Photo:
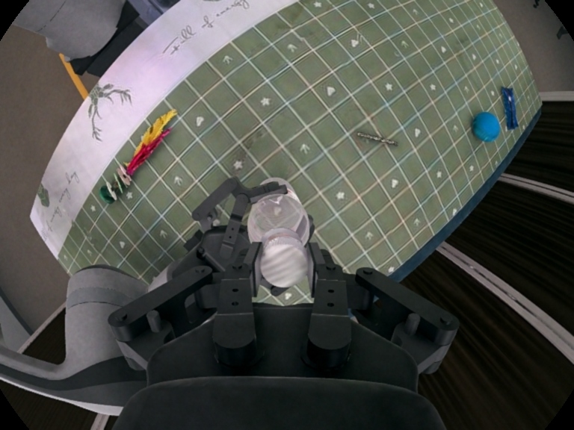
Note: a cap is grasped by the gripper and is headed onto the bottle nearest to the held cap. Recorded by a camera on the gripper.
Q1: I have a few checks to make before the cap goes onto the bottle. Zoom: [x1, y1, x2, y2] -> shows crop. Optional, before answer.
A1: [230, 210, 330, 310]
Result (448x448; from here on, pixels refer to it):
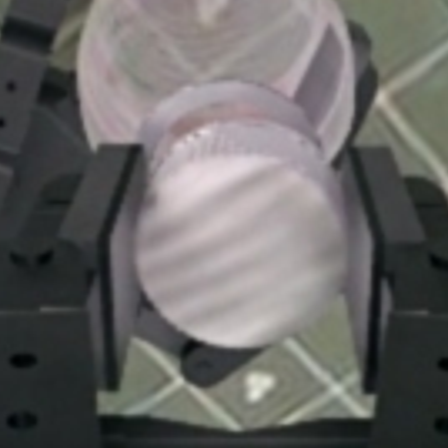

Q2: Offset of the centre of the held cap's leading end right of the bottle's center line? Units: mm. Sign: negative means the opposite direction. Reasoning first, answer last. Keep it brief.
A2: Leading end at (243, 214), bottle at (227, 174)
Gap along the axis ≈ 14.9 mm
Pushed straight on, it lands at (238, 175)
Its miss has a component of 10.9 px right
Scale that way ≈ 5.94 px/mm
Offset = 10.9 / 5.94 = 1.8 mm
Answer: 1.8

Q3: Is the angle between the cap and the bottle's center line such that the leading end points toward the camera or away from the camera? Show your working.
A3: If it were straight, the cap would be seen about 27° from end-on
It's seen about 21° from end-on
Its tail end leans 27 - 21 = 6° toward the camera, so its leading end points away from the camera
Answer: Away

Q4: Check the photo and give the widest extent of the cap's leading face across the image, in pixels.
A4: 201

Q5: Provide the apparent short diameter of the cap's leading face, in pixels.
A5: 185

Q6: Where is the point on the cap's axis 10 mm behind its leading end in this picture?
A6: (242, 239)

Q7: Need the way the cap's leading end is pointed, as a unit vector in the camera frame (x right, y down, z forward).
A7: [0.01, -0.19, 0.98]

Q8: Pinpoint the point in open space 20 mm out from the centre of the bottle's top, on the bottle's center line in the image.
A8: (233, 228)

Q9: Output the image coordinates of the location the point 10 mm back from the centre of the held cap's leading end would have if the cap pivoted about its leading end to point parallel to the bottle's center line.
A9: (248, 244)
